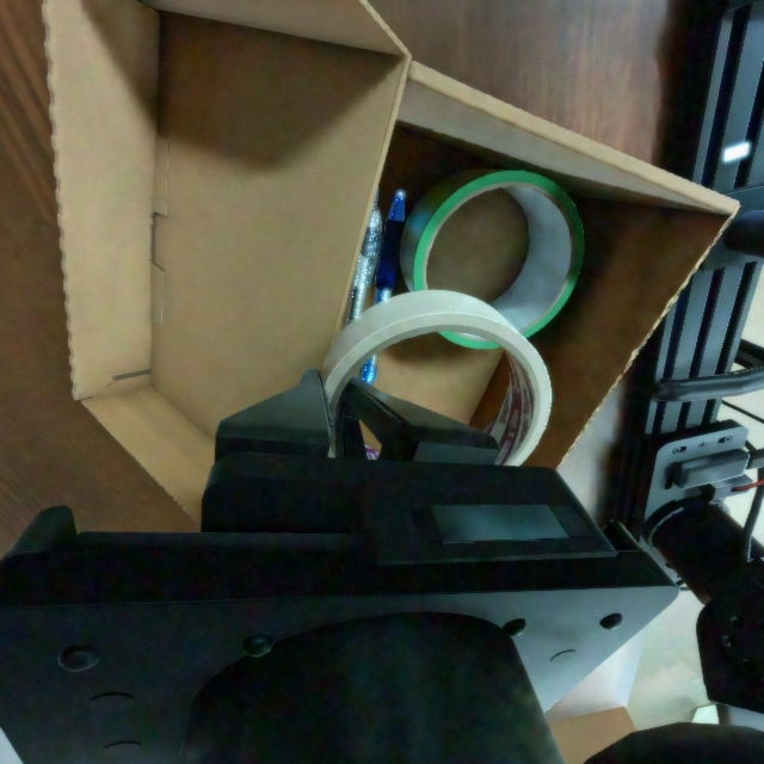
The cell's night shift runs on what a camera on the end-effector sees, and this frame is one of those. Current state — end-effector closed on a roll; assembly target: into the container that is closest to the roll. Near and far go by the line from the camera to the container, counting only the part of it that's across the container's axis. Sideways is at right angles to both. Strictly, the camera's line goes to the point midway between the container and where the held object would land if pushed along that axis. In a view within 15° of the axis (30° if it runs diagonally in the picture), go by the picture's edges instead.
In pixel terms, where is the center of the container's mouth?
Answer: (476, 379)
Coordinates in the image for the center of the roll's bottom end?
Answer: (423, 391)
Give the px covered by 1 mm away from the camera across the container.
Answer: 1.8
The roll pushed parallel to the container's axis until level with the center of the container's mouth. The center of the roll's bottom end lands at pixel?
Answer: (421, 385)
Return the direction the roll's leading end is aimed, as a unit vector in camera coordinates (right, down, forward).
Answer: [-0.09, -0.51, 0.86]
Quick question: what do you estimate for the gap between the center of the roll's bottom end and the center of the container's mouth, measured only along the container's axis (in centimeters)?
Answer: 0.47 cm
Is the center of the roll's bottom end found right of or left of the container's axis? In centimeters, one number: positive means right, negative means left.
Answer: -2.30
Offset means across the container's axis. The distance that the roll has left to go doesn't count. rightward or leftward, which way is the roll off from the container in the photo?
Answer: leftward
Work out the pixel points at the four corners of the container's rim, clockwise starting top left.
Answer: (405, 78), (726, 212), (511, 531), (292, 501)
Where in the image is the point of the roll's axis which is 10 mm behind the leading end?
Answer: (427, 403)
